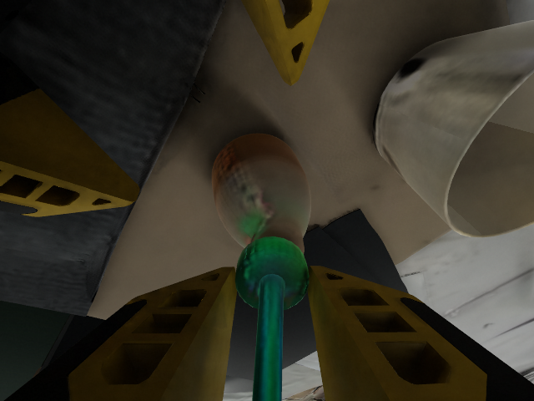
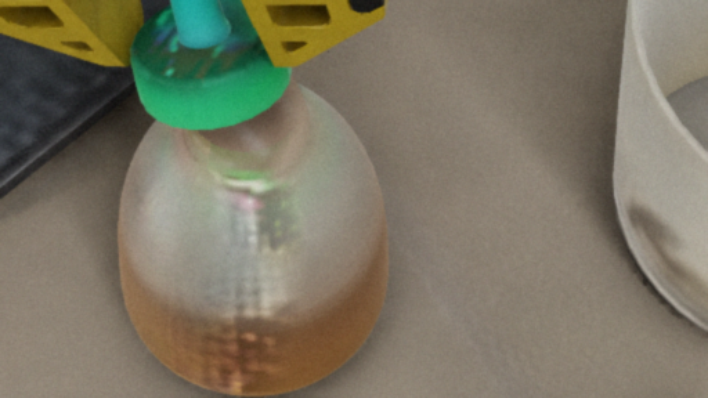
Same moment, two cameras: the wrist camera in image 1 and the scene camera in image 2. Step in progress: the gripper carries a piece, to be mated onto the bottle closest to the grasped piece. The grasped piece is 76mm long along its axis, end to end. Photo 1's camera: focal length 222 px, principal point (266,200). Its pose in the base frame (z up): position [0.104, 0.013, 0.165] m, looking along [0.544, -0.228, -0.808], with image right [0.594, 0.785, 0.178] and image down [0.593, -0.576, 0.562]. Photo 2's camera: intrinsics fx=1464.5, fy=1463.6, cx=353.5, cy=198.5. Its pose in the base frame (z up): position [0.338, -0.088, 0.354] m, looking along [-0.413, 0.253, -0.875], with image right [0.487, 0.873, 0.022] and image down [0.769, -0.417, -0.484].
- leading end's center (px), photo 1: (271,266)
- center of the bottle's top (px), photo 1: (281,255)
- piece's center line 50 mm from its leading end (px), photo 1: (272,384)
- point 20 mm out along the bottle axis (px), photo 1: (291,291)
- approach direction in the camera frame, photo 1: [-0.18, -0.56, 0.81]
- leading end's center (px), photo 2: (216,82)
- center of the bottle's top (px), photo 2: (245,102)
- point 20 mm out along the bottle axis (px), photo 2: (240,47)
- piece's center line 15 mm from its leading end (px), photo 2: (202,24)
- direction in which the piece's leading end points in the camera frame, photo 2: [0.12, 0.73, 0.68]
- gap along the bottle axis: 6.1 mm
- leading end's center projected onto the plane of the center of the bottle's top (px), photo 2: (217,98)
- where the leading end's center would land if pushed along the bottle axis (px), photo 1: (269,256)

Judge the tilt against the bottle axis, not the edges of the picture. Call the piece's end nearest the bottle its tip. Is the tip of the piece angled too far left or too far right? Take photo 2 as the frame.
Too far right

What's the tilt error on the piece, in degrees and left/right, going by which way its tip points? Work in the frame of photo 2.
6.1° right

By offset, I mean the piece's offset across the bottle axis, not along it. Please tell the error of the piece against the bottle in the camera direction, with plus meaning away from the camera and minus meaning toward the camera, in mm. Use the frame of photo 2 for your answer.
+1.6 mm

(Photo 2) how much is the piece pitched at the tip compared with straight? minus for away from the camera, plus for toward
+19.0°

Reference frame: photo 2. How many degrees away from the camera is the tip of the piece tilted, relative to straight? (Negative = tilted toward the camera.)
-19.0°
